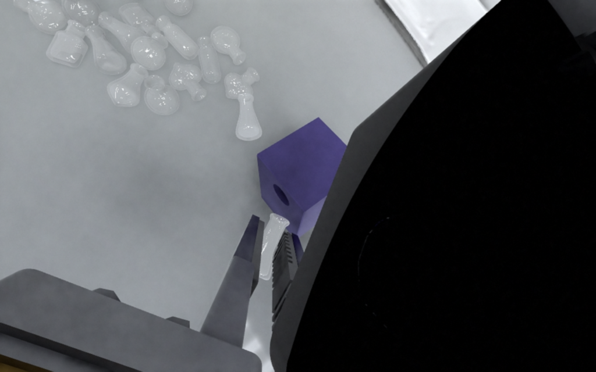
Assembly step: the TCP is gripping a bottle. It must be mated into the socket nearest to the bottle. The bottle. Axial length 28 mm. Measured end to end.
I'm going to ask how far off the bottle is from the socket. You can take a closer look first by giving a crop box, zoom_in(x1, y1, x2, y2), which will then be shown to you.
zoom_in(190, 130, 320, 260)
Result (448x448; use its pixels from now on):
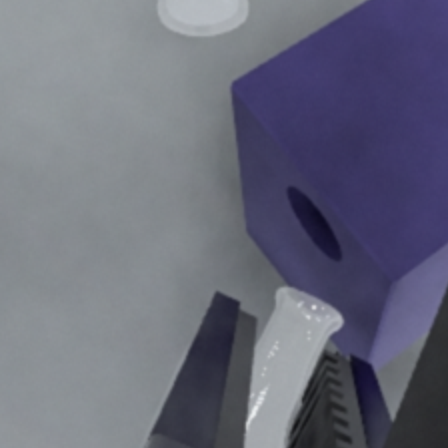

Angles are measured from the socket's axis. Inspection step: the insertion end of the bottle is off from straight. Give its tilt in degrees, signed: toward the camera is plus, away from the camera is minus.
-5°

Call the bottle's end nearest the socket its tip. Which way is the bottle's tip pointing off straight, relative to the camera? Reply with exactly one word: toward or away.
away

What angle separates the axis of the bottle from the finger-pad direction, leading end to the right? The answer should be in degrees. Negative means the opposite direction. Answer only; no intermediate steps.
3

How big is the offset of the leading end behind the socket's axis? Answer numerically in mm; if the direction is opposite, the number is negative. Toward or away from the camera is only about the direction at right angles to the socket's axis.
8.3

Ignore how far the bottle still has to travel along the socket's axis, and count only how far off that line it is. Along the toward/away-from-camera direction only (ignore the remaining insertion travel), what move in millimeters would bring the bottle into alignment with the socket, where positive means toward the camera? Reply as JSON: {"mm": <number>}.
{"mm": 8.3}
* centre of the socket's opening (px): (313, 223)
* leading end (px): (312, 303)
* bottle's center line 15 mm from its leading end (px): (262, 401)
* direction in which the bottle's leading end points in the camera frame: [0.42, -0.83, 0.37]
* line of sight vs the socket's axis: 75 degrees
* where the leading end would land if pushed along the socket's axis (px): (338, 284)
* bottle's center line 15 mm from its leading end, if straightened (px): (223, 367)
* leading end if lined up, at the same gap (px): (286, 243)
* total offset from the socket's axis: 12.0 mm
